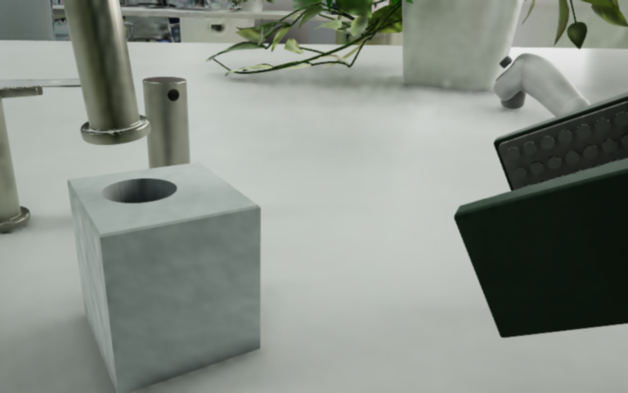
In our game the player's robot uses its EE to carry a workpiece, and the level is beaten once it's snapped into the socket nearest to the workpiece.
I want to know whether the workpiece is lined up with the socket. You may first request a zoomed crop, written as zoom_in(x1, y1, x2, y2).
zoom_in(0, 0, 310, 310)
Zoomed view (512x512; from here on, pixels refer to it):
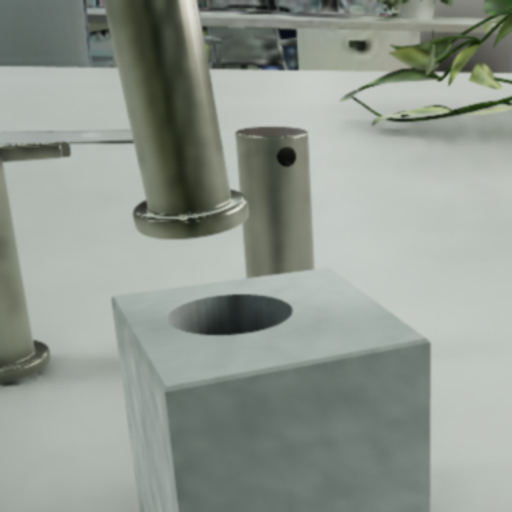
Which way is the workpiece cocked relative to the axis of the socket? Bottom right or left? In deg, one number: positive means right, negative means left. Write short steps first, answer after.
Bottom at [194, 222]
30 mm back along its center line: [158, 38]
If it were straight, that would be at [176, 37]
The difference has a component of 17.8 px left
At about 6.84 px/mm, that's 17.8 / 6.84 = 2.6 mm
Its top leans asin(2.6 / 30) = 5° that way, so its bottom points right
Answer: 5
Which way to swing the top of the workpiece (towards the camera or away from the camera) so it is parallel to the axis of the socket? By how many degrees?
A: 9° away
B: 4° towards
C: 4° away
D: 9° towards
C
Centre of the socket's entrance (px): [231, 313]
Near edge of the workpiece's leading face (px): [195, 239]
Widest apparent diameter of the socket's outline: 125 px
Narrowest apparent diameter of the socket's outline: 40 px
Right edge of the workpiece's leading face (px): [249, 215]
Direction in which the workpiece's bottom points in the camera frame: [0.02, 0.90, 0.43]
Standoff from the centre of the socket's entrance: 17.4 mm
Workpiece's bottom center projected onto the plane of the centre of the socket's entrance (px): [203, 318]
